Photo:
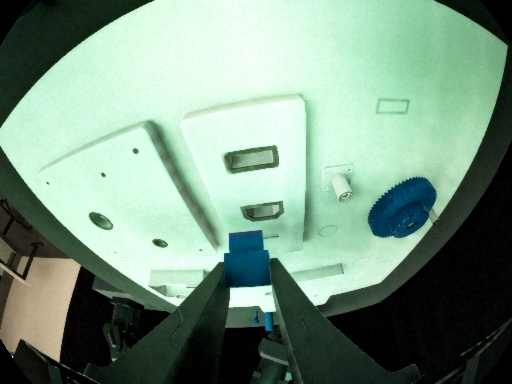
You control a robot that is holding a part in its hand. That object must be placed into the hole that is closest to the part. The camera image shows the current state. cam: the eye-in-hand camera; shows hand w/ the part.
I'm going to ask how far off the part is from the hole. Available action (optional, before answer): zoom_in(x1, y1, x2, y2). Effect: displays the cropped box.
zoom_in(150, 160, 300, 310)
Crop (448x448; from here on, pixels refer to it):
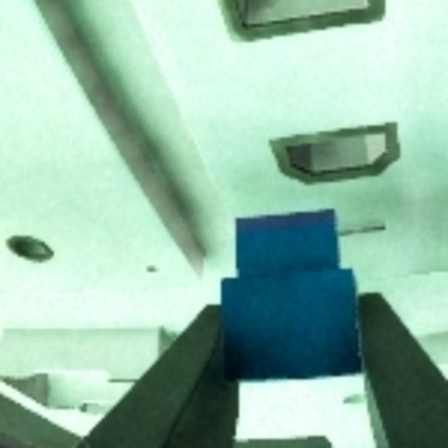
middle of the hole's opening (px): (336, 156)
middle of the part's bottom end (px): (288, 220)
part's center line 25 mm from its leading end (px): (296, 368)
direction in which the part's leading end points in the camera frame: [-0.07, -0.87, 0.48]
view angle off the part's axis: 73°
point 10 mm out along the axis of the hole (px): (340, 199)
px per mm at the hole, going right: 5.3
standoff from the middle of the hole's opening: 16 mm
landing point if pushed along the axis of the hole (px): (286, 147)
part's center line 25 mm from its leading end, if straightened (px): (291, 359)
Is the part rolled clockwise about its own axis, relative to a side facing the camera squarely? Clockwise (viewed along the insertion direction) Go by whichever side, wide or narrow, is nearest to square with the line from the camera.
no
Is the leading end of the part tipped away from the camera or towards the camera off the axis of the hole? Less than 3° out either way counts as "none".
towards
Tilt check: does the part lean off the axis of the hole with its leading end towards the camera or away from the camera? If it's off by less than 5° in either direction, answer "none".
towards
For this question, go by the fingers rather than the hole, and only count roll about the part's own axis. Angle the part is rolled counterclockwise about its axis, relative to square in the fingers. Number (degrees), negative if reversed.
2
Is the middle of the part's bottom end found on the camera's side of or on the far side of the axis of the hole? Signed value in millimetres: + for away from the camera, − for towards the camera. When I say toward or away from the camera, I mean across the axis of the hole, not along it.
-4
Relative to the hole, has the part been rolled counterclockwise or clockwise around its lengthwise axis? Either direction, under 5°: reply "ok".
ok
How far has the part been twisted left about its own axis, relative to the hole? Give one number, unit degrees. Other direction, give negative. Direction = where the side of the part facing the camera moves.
1
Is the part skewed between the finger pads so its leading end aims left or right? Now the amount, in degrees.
0°
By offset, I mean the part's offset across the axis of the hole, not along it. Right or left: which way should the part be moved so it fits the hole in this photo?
right
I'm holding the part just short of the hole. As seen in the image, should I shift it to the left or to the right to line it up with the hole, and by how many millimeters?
To the right, 9 mm
